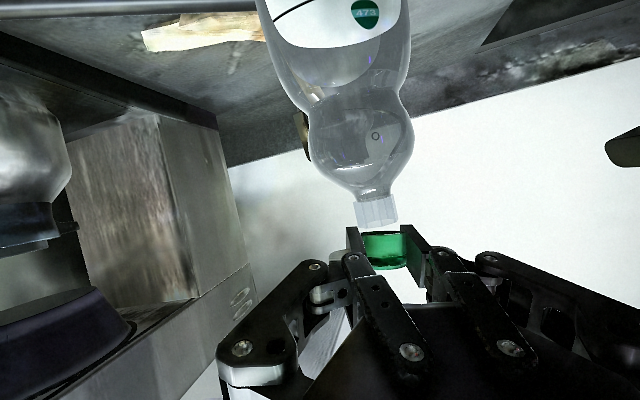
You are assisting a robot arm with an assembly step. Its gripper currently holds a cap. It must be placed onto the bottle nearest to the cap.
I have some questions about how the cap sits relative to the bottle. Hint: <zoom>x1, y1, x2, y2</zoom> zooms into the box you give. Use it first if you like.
<zoom>320, 180, 420, 280</zoom>
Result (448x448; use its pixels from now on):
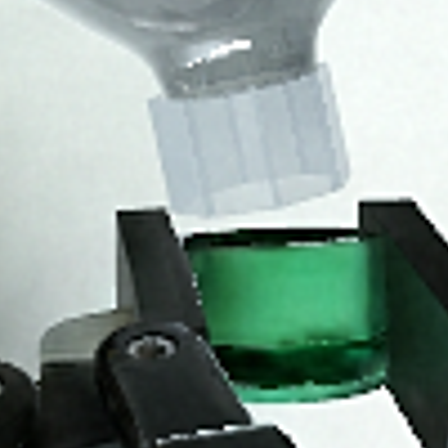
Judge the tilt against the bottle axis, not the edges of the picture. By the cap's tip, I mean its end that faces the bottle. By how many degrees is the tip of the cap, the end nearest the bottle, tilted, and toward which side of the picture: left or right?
8° to the right
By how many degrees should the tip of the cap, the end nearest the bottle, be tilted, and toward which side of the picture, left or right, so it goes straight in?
8° to the left
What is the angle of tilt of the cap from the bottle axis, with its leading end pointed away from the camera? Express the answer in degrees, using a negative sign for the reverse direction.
7
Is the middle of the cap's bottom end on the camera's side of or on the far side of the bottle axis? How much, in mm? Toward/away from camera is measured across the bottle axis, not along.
Hard to tell from this view: somewhere between 6.0 mm to the camera's side and 9.0 mm to the far side. I'd look again from closer, or from another side.
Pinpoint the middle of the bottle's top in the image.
(261, 194)
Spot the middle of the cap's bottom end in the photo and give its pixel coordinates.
(267, 235)
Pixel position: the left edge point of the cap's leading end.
(156, 239)
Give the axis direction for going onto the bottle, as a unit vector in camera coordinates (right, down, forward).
[-0.22, -0.98, -0.05]
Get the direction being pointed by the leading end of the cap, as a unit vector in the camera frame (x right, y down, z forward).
[-0.06, -1.00, 0.05]
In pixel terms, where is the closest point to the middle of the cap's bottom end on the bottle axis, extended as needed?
(269, 232)
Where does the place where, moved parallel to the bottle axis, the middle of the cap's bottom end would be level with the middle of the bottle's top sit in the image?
(259, 196)
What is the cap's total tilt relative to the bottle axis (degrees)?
11
